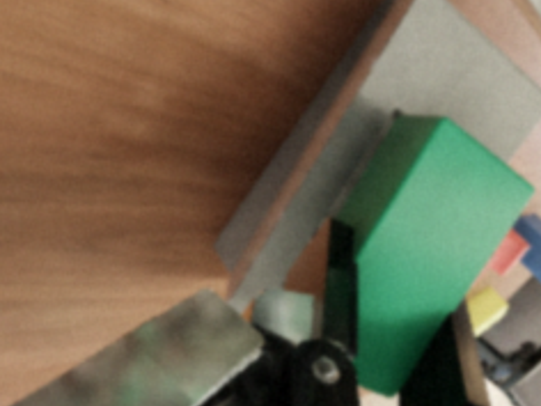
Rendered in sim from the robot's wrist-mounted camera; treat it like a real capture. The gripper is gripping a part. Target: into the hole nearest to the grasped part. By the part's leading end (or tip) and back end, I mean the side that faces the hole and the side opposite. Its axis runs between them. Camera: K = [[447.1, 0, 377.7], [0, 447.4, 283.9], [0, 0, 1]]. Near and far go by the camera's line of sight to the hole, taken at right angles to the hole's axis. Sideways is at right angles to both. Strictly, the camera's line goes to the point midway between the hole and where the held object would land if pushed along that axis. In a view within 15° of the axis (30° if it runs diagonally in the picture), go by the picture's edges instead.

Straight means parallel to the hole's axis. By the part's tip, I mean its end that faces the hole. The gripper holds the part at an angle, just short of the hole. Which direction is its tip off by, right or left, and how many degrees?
Left, 7.3 degrees
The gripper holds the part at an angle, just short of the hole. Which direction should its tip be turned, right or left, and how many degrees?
Right, 7.3 degrees
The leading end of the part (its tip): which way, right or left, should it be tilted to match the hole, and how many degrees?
Right, 7.3°
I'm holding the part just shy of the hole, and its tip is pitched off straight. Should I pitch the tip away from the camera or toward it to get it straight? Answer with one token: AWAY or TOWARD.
TOWARD
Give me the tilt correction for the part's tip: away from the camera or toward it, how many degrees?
Toward the camera, 2.8°
